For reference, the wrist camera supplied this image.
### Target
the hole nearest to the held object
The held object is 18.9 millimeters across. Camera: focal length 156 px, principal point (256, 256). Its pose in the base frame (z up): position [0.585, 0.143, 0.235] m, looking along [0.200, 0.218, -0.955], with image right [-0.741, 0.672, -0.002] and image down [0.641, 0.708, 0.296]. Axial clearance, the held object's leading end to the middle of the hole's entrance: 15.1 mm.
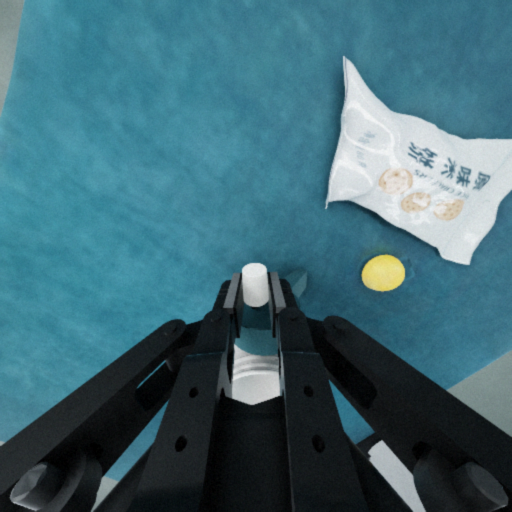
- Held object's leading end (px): (256, 296)
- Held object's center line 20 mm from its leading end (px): (254, 274)
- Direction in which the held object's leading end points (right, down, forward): [0.05, 0.86, 0.51]
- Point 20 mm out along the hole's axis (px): (262, 280)
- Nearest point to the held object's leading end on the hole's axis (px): (262, 286)
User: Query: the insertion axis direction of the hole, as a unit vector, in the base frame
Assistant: [0.63, 0.77, 0.00]
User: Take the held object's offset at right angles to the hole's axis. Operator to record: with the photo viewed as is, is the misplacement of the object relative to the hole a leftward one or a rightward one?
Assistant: Leftward
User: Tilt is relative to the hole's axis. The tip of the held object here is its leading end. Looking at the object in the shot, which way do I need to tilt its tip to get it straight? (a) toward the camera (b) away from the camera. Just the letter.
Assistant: a
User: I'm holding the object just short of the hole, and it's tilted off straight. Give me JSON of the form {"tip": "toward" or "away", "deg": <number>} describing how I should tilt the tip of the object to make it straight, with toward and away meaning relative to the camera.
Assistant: {"tip": "toward", "deg": 13}
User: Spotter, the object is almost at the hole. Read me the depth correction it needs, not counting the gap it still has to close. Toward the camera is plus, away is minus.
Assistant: -15.8 mm
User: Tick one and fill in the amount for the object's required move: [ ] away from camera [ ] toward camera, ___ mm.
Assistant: Away from camera, 15.8 mm
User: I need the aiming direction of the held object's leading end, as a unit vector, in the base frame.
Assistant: [0.62, 0.75, -0.23]
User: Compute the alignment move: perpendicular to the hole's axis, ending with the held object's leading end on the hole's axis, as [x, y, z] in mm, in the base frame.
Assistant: [-3.9, 3.2, -15.8]
